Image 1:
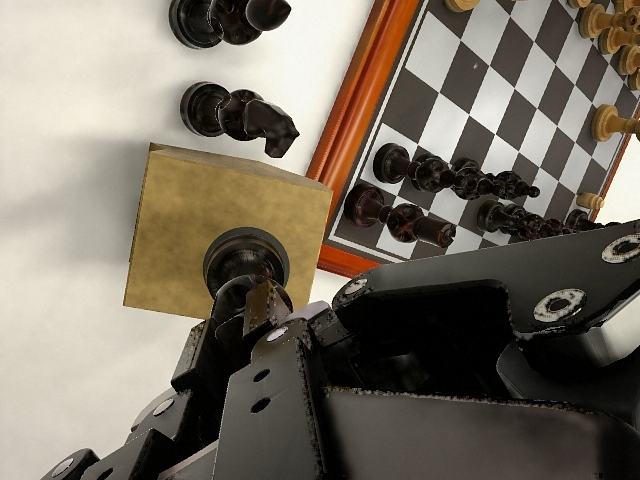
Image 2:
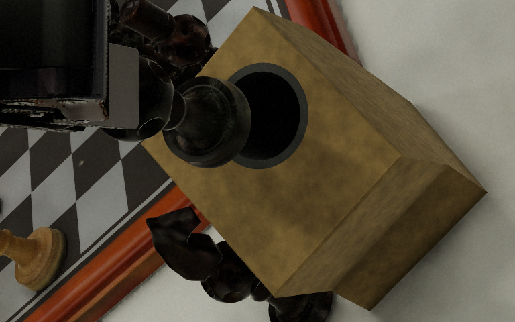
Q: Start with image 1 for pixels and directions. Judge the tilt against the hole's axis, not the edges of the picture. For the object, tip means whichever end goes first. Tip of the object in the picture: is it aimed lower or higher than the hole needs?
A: higher
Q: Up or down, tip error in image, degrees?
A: Up 5°
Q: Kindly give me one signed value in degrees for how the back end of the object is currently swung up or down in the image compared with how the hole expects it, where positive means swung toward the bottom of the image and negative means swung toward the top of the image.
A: +5°
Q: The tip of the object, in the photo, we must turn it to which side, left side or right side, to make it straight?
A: right
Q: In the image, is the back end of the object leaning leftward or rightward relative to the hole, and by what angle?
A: Rightward, 2°
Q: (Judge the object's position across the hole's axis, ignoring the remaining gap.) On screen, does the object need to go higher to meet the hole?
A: No
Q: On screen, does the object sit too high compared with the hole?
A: Yes
